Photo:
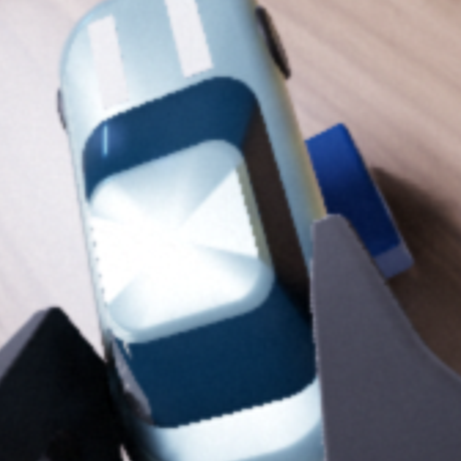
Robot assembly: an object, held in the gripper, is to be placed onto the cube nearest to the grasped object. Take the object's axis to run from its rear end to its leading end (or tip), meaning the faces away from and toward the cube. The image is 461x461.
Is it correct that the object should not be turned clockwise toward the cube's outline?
Yes

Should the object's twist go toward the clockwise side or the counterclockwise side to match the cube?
counterclockwise

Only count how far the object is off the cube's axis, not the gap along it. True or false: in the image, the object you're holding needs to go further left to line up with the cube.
False

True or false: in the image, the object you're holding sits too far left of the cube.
True

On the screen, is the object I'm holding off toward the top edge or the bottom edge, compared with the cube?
bottom

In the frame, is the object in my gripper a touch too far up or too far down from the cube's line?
down

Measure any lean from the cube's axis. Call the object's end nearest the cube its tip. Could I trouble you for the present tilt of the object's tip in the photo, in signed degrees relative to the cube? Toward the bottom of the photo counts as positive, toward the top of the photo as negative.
+2.4°

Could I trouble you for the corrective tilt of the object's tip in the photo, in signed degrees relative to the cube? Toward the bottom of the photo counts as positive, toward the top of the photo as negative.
-2.4°
